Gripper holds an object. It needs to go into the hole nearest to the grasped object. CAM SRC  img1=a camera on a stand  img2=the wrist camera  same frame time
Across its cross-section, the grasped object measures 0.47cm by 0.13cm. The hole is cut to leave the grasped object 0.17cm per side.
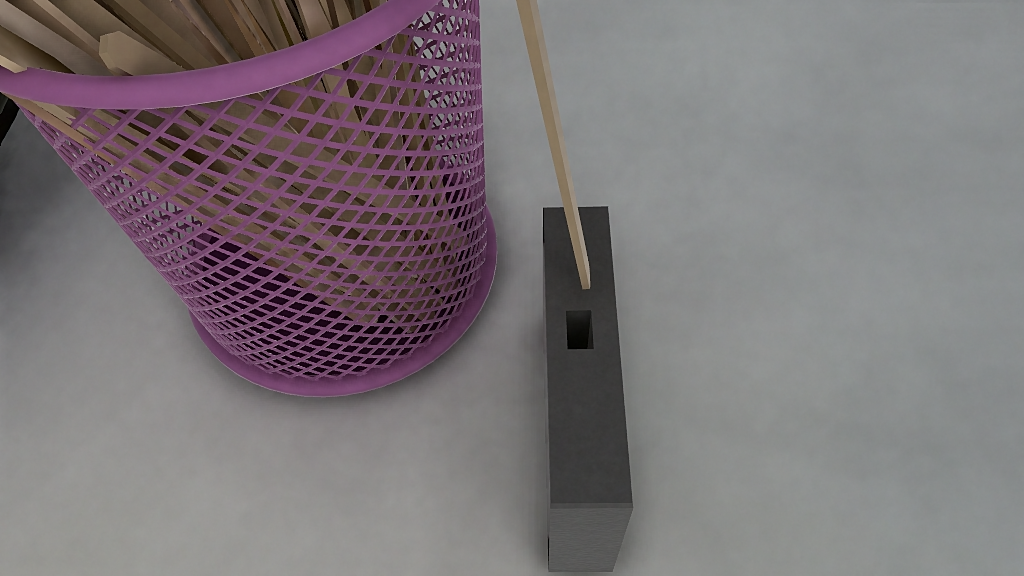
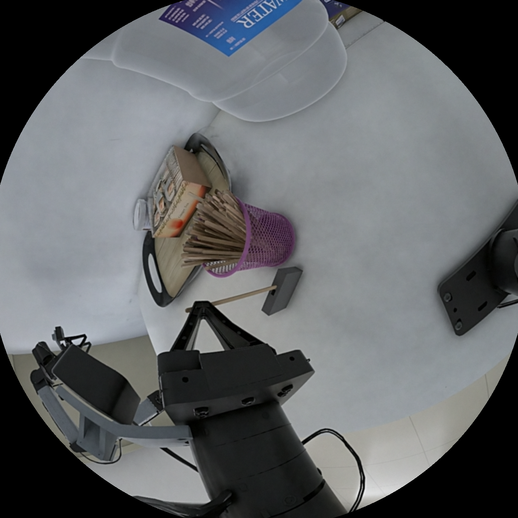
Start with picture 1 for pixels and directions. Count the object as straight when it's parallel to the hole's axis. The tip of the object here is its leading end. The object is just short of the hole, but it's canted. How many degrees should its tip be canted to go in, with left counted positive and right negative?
+7°

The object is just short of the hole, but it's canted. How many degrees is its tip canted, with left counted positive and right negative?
-7°

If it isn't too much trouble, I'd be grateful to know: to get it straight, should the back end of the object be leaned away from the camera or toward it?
Away

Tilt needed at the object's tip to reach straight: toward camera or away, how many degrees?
Toward, 10°

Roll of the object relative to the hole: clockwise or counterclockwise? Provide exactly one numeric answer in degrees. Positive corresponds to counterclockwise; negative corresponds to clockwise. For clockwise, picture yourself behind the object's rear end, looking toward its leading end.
-2

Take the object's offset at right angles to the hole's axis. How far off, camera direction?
9.5 mm too far from the camera.
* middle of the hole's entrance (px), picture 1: [579, 329]
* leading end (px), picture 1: [586, 280]
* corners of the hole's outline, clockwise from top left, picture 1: [565, 310], [591, 310], [593, 349], [567, 349]
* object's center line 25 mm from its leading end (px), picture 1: [572, 215]
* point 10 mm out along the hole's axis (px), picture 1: [582, 300]
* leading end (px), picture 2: [276, 286]
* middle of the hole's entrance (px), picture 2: [273, 292]
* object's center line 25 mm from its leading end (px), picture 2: [260, 291]
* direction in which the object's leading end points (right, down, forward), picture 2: [0.76, -0.11, 0.64]
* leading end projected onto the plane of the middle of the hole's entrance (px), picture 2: [277, 286]
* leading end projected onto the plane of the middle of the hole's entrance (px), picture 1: [586, 285]

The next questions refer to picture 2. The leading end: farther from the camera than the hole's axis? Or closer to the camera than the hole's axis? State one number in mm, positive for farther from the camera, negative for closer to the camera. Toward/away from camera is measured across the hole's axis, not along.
-7.7

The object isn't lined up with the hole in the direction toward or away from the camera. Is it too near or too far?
Too near
